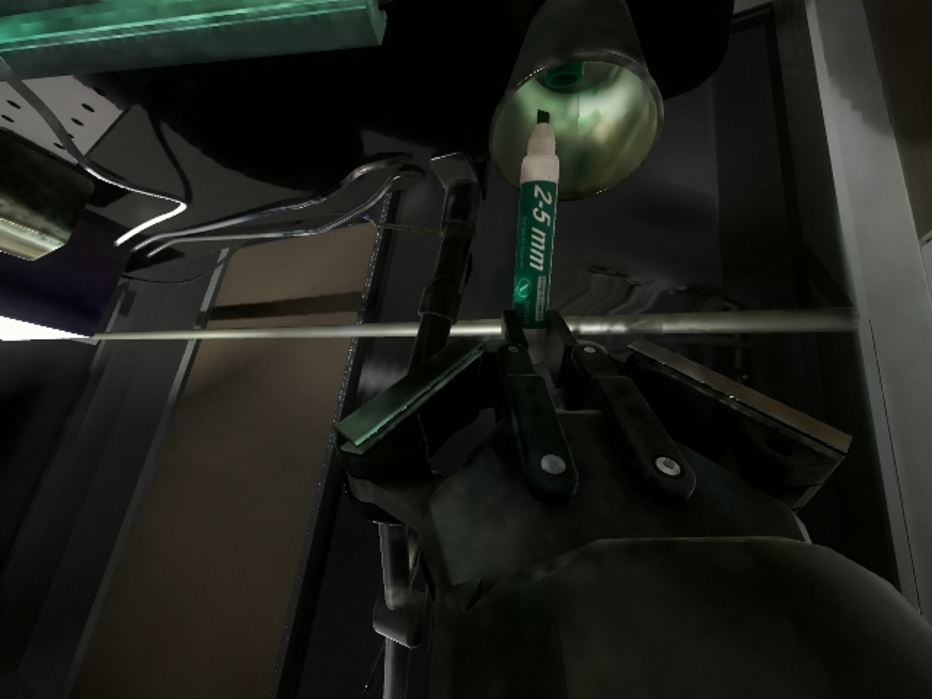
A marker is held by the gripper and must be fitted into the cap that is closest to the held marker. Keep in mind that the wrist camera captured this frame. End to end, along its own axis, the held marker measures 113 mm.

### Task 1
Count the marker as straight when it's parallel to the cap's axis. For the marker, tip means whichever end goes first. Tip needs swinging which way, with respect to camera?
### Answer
Toward the camera.

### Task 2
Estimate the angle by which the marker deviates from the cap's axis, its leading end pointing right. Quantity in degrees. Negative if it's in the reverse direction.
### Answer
+1

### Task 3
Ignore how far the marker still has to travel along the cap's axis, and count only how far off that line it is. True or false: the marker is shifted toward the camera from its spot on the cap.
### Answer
True

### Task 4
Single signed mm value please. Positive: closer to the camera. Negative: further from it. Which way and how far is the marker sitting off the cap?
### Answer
12.0
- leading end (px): (542, 109)
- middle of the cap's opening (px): (563, 80)
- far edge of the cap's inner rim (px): (562, 85)
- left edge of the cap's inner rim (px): (549, 81)
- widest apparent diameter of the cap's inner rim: 29 px
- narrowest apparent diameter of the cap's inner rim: 12 px
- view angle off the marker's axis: 67°
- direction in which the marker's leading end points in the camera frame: [0.03, -0.98, -0.21]
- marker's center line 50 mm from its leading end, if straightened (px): (536, 230)
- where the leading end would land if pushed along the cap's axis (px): (544, 69)
